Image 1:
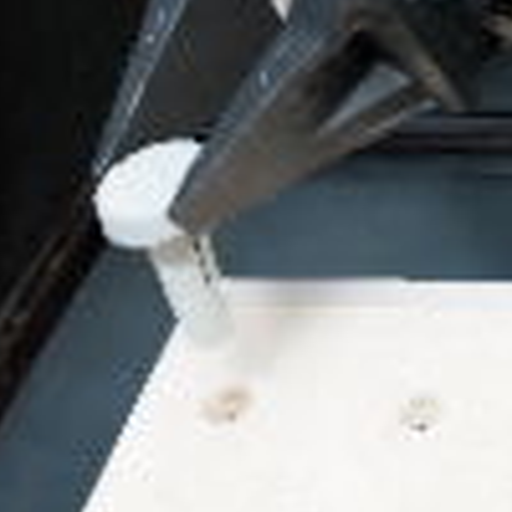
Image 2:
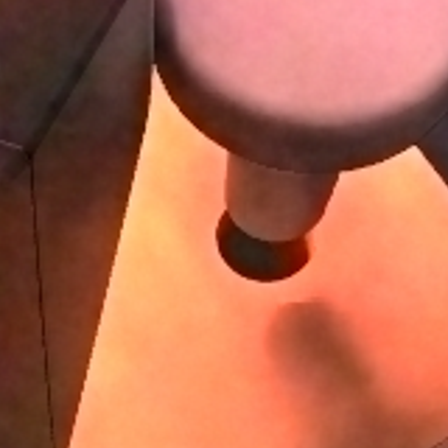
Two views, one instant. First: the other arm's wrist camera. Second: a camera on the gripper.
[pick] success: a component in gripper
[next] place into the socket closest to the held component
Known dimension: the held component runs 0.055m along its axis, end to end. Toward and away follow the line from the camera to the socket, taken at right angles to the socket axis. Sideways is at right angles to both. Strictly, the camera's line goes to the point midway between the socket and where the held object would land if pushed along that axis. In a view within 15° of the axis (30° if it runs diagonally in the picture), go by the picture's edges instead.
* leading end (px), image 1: [211, 333]
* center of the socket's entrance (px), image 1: [225, 403]
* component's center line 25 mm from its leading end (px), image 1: [186, 265]
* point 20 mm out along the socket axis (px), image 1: [207, 353]
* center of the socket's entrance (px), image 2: [266, 236]
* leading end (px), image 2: [276, 196]
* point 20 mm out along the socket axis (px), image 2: [276, 191]
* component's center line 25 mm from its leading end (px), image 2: [293, 116]
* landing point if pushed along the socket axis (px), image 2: [263, 253]
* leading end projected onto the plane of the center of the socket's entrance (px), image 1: [234, 398]
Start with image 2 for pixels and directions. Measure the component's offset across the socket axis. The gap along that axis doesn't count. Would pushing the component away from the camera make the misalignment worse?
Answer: No
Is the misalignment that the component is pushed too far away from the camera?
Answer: No
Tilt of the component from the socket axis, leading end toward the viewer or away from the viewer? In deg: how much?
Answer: 1.1° toward
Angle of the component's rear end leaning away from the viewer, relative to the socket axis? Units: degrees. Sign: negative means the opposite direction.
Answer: 1.1
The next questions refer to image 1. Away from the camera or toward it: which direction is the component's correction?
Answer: Toward the camera.
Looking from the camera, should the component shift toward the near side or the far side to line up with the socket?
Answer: Near side
